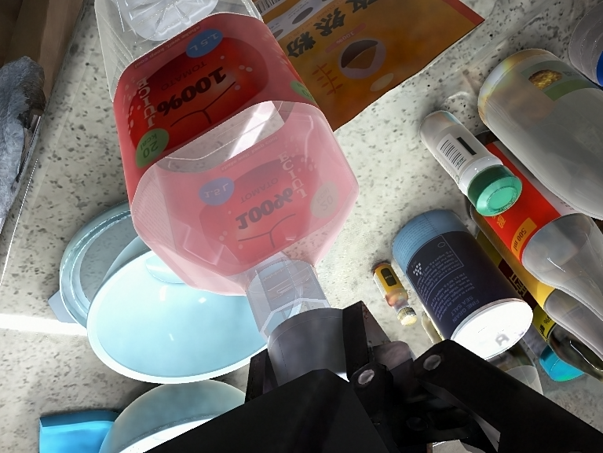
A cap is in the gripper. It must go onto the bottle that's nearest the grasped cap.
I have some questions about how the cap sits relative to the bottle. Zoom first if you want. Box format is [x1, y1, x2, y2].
[230, 240, 400, 410]
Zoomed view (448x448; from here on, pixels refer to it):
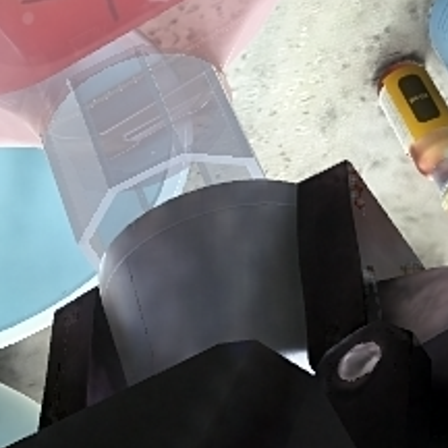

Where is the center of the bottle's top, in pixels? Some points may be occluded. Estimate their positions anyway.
(178, 223)

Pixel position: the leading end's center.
(220, 254)

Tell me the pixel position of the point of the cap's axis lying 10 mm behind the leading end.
(238, 319)

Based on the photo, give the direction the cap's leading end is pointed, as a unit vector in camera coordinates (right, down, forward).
[-0.22, -0.71, 0.67]

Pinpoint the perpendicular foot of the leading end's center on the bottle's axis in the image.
(189, 250)

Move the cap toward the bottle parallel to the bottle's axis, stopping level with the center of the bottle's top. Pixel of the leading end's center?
(209, 227)

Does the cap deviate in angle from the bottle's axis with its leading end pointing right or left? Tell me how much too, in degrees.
Right, 6 degrees

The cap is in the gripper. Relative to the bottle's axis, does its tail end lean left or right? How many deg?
Left, 6 degrees

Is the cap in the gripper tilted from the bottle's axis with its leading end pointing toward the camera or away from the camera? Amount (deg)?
Toward, 3 degrees

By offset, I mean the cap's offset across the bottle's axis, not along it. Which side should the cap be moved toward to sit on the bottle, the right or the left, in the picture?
left

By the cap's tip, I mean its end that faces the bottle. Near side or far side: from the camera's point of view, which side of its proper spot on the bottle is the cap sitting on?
Far side

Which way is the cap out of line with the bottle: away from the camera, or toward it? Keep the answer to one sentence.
It is out of line away from the camera.

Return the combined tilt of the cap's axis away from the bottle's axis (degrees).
7 degrees
